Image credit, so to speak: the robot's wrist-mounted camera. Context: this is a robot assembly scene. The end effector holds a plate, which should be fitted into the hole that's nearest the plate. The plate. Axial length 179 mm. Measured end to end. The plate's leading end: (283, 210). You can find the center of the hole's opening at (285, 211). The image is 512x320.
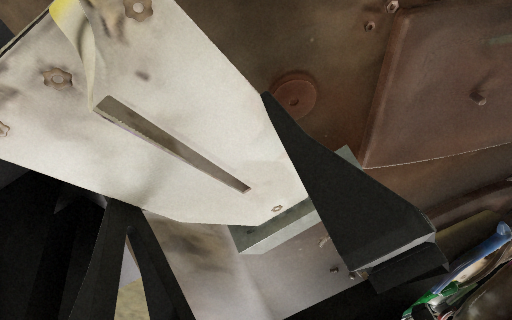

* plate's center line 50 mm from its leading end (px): (244, 189)
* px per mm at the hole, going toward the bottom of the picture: 1.5
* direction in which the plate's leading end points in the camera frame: [0.48, 0.35, 0.80]
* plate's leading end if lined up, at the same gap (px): (284, 211)
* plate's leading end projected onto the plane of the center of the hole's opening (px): (285, 211)
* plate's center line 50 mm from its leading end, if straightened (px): (250, 199)
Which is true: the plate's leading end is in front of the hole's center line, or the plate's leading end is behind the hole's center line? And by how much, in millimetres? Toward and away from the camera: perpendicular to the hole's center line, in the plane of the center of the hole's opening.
0 mm
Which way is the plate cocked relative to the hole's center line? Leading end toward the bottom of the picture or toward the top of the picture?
down
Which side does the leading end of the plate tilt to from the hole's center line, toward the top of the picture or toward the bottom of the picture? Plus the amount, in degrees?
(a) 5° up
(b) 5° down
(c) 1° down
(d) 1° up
b
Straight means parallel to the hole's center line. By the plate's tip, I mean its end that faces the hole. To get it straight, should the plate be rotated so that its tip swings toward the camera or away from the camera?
Away from the camera
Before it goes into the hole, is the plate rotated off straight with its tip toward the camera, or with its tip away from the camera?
It's rotated with its tip toward the camera.
